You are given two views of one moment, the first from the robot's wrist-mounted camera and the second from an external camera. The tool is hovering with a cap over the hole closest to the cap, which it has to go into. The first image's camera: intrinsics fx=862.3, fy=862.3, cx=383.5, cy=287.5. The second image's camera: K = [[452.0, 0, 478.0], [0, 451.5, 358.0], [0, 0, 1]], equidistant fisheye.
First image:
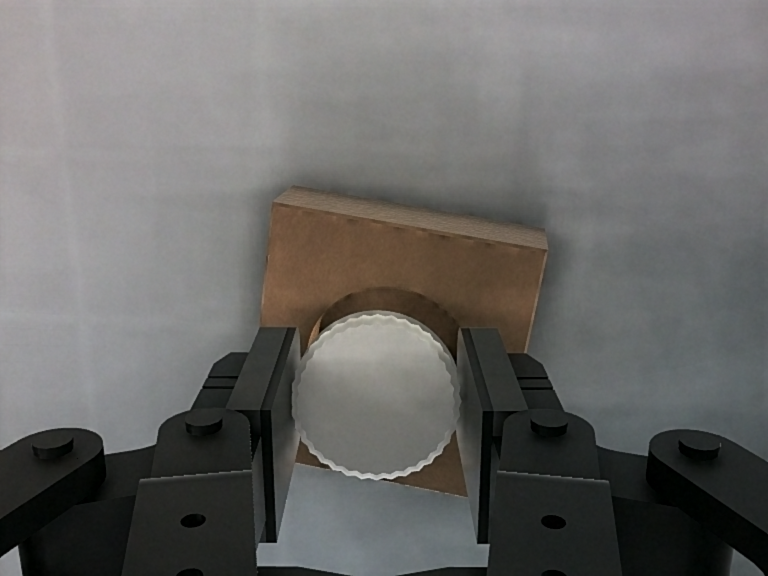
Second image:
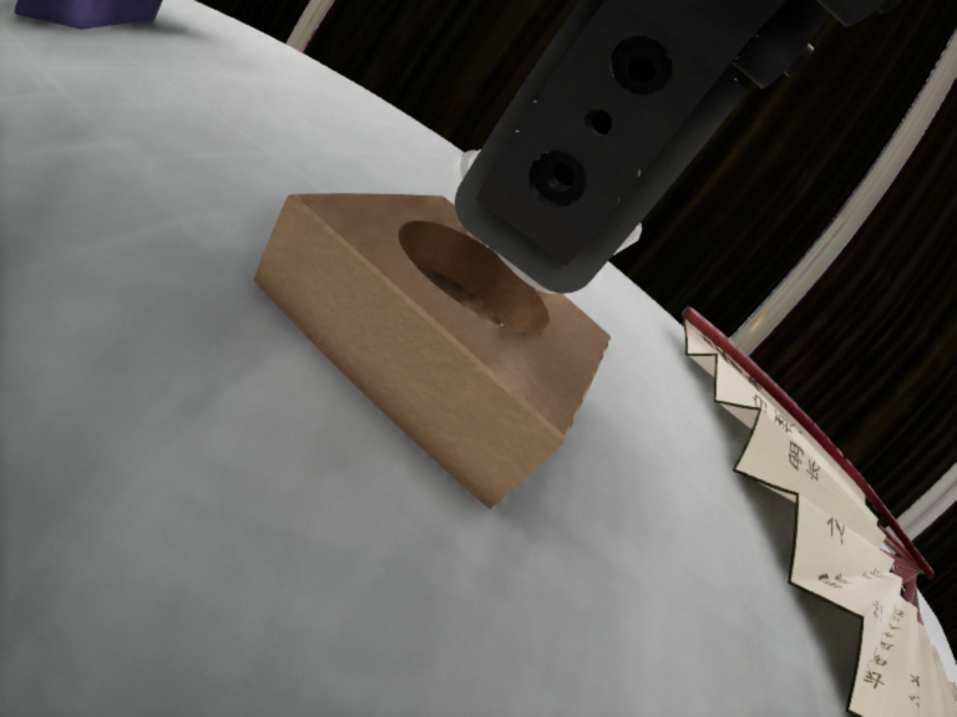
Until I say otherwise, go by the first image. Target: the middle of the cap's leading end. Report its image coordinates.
(378, 392)

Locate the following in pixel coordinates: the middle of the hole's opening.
(389, 366)

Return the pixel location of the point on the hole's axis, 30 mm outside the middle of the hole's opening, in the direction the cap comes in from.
(366, 433)

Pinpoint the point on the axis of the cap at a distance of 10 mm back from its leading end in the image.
(377, 397)

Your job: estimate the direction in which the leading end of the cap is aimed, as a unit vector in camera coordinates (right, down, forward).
[0.01, 0.02, 1.00]

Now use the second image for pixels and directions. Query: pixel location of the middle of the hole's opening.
(477, 270)

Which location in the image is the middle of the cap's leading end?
(513, 219)

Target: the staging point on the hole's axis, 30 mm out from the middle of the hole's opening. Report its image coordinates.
(572, 142)

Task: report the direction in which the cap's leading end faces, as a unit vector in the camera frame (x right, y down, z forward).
[-0.74, 0.40, 0.55]

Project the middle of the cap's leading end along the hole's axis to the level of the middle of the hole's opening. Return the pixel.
(476, 269)

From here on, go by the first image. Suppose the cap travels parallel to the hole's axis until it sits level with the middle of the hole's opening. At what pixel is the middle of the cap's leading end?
(387, 367)

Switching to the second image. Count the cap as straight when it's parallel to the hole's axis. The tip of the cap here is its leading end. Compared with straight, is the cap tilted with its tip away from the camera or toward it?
It's tilted with its tip away from the camera.

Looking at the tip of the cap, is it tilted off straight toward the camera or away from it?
Away

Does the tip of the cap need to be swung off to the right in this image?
Yes.

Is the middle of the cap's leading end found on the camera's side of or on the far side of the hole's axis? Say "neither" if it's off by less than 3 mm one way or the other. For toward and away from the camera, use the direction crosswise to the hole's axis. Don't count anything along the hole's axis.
neither
